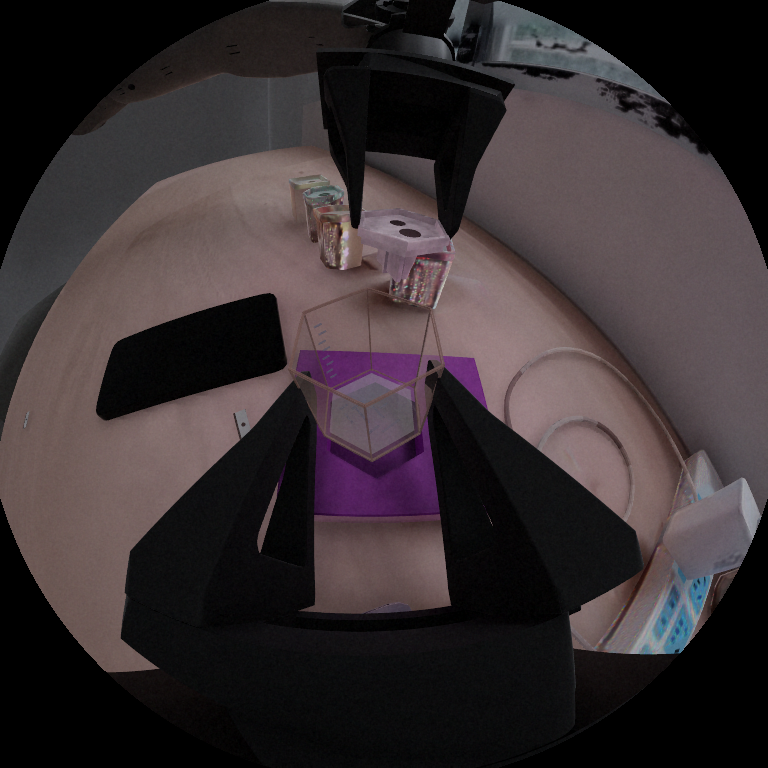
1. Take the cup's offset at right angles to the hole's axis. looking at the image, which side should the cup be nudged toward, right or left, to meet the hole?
right

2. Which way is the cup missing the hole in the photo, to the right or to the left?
It's missing it to the left.

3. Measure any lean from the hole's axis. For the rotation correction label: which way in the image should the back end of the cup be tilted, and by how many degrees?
Right, 6°

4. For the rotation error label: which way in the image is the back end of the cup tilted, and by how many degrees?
Left, 6°

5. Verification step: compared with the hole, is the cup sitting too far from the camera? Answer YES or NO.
YES

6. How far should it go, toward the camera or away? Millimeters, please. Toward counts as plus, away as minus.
+3.3 mm

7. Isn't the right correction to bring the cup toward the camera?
Yes
